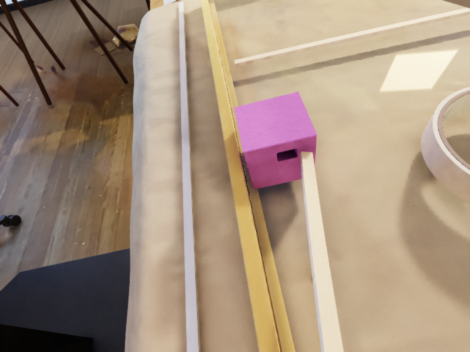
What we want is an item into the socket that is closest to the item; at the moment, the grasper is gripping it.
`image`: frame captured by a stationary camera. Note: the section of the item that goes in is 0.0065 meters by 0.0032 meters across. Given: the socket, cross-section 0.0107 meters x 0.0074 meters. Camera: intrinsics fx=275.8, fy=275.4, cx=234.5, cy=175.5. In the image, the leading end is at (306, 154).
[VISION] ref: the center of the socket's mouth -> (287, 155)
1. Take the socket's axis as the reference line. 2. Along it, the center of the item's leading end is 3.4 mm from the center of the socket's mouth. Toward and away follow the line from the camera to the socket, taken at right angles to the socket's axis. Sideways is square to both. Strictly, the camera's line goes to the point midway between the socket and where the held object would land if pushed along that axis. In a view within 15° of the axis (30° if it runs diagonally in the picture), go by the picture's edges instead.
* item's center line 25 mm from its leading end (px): (312, 192)
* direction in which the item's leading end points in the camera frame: [0.06, -0.73, 0.68]
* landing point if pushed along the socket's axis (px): (304, 149)
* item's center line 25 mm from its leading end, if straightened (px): (321, 195)
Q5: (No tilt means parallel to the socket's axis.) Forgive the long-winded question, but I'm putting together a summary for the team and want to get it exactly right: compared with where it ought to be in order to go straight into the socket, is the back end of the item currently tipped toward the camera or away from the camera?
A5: Toward
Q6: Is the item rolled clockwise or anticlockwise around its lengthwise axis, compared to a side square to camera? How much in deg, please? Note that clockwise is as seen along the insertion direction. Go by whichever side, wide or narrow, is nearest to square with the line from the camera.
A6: Hard to tell from this view: probably between 38° clockwise and 7° clockwise. I'd look again from closer, or from another side.
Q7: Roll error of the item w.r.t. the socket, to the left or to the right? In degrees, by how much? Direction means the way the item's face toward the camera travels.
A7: Unclear from this view: somewhere between 8° right and 39° right. I'd look again from closer, or from another side.
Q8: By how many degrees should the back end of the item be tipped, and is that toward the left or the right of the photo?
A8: 8°, toward the right.
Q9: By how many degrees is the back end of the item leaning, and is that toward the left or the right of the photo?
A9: 8°, toward the left.
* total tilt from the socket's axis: 13°
